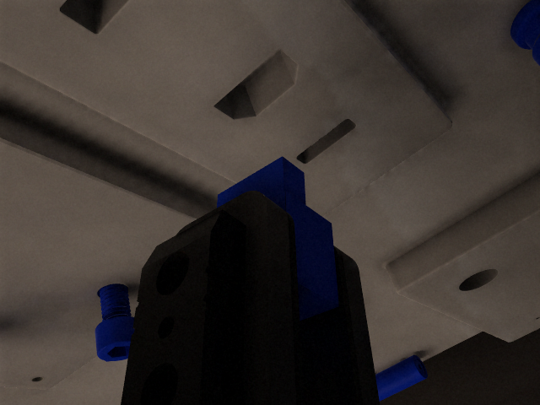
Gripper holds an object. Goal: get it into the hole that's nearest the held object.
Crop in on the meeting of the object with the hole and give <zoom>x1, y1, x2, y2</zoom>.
<zoom>120, 0, 360, 240</zoom>
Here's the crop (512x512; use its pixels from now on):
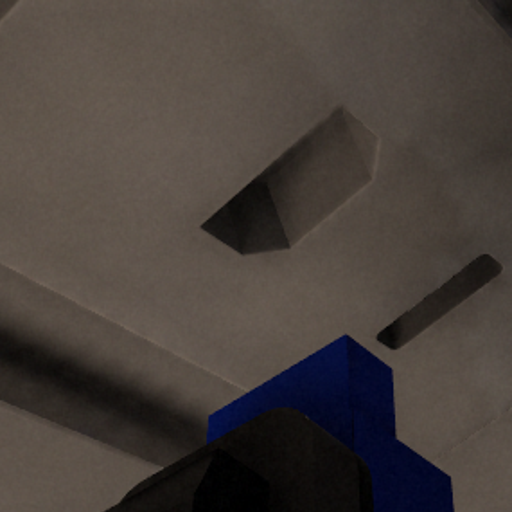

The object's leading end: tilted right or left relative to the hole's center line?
Right

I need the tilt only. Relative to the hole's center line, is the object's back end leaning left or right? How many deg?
Left, 15°

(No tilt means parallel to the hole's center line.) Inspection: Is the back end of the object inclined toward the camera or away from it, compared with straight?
The back end is inclined 4° toward the camera.

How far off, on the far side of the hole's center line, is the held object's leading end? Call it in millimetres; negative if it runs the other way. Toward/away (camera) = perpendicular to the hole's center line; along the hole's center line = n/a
0.5

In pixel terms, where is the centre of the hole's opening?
x=300, y=193

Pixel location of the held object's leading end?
x=306, y=399

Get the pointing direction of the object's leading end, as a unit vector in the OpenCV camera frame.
[0.00, -0.80, 0.60]

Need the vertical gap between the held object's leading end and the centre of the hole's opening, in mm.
23.8 mm

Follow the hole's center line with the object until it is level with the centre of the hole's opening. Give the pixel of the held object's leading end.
x=243, y=218
